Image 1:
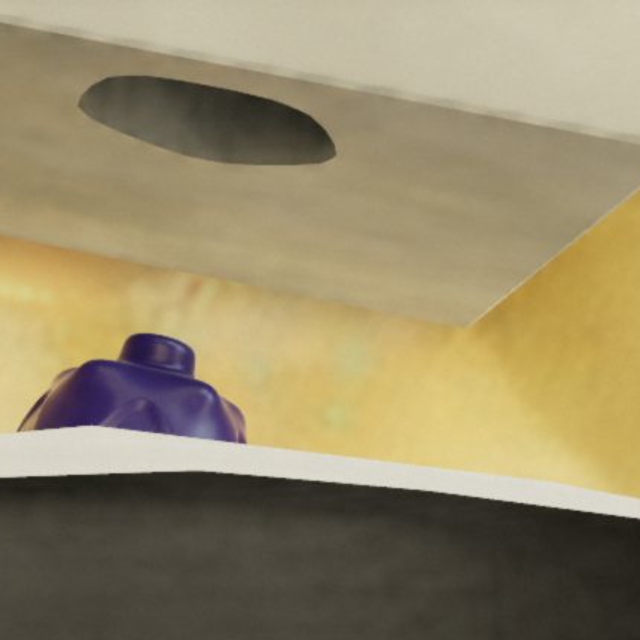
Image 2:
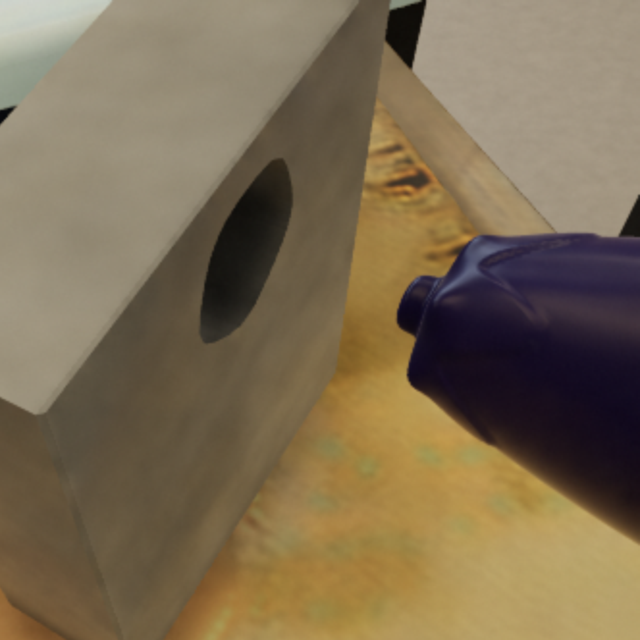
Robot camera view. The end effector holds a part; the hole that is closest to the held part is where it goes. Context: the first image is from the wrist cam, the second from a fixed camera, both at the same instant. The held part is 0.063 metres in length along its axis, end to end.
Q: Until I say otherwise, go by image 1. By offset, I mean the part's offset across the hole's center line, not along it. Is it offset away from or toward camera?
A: Toward

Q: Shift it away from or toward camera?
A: Away

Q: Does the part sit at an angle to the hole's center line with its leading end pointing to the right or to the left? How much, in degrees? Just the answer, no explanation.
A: 1° right

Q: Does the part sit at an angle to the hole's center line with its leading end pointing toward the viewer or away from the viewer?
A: Away

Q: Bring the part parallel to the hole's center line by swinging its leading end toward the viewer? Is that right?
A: Yes
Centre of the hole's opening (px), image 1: [206, 124]
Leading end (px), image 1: [162, 337]
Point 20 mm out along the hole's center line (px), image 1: [163, 324]
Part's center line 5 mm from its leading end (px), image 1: [151, 387]
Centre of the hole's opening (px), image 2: [247, 256]
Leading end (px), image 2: [403, 299]
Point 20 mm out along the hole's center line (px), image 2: [388, 306]
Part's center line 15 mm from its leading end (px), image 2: [528, 340]
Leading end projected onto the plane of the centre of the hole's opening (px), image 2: [248, 245]
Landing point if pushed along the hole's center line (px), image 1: [209, 119]
